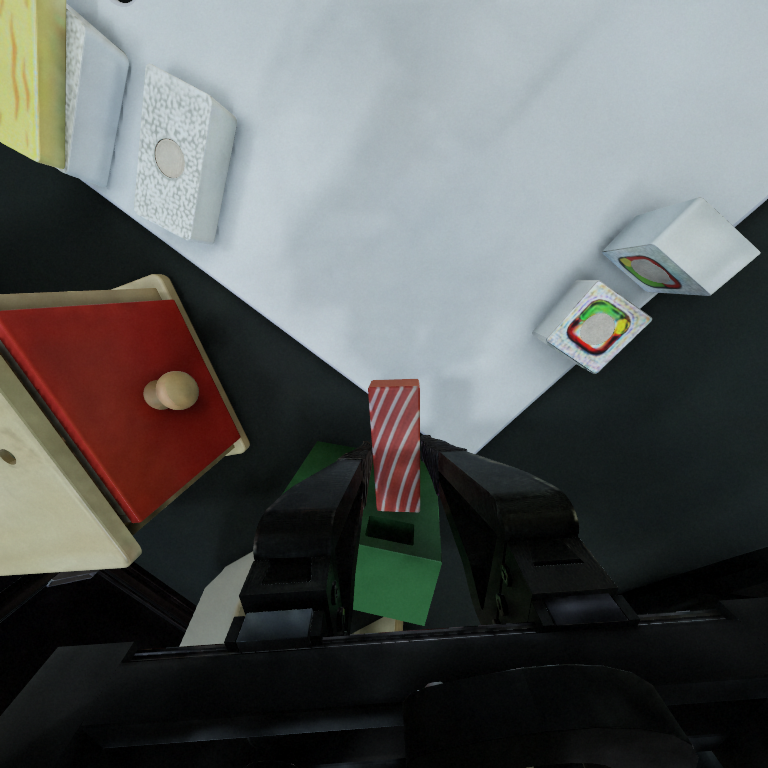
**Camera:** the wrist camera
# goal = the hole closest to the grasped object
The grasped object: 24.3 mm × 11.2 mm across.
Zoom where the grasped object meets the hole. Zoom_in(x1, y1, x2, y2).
zoom_in(300, 350, 540, 590)
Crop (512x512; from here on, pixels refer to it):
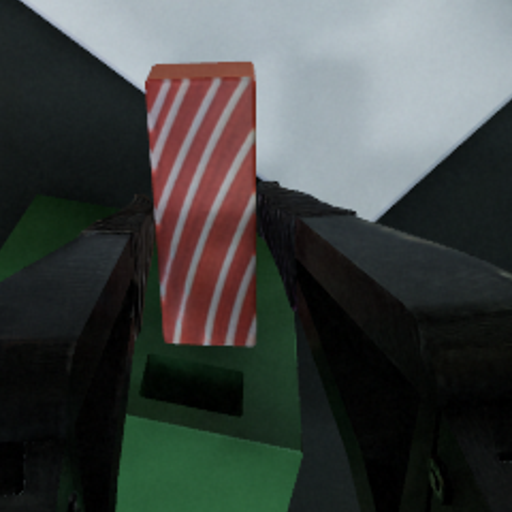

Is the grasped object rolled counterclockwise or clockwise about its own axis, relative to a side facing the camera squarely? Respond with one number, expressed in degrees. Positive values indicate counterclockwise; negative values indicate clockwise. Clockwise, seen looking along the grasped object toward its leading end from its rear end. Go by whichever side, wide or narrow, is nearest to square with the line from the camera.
-4

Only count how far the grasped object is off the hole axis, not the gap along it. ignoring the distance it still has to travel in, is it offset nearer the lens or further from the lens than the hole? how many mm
further from the lens, 4 mm

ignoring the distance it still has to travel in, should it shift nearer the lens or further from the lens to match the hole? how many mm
nearer the lens, 4 mm

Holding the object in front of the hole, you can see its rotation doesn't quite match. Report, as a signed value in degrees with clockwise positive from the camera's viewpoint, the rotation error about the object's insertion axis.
-2 degrees

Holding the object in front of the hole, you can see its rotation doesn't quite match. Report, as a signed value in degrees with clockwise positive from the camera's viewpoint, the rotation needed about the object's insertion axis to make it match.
+2 degrees

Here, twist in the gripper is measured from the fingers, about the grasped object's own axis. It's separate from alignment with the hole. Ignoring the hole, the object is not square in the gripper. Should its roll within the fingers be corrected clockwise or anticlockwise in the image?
Anticlockwise

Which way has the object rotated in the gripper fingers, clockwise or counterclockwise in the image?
Clockwise

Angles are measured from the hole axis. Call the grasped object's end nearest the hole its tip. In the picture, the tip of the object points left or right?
right
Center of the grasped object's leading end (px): (210, 330)
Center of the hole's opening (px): (192, 383)
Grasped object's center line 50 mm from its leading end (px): (204, 166)
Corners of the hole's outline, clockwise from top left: (148, 352), (244, 371), (242, 417), (138, 396)
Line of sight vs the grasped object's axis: 46°
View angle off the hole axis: 41°
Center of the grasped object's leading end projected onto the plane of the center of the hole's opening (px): (203, 372)
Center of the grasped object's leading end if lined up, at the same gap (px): (200, 340)
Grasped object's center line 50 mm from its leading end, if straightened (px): (238, 170)
